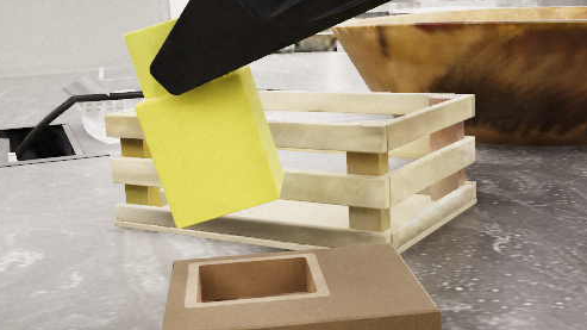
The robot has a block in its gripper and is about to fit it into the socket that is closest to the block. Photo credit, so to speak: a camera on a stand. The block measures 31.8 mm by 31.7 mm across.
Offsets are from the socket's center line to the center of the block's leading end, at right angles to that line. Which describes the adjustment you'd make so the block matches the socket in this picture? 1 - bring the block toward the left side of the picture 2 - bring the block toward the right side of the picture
2
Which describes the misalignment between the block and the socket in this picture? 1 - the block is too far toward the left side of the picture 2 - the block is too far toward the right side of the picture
1
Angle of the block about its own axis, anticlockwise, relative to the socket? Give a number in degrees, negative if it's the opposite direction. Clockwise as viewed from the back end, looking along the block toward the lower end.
-7
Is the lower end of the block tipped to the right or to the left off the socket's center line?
Right
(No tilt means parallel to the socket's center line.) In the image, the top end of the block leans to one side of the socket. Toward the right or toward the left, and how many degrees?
Toward the left, 14°
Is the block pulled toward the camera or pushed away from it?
pulled
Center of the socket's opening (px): (255, 278)
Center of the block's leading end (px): (233, 200)
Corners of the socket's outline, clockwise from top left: (198, 265), (305, 256), (318, 292), (196, 303)
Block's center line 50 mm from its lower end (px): (180, 45)
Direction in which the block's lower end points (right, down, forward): [0.29, 0.93, 0.21]
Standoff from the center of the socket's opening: 26.4 mm
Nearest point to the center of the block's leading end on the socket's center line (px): (249, 197)
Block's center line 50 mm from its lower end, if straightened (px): (222, 37)
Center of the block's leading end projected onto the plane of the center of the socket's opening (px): (238, 281)
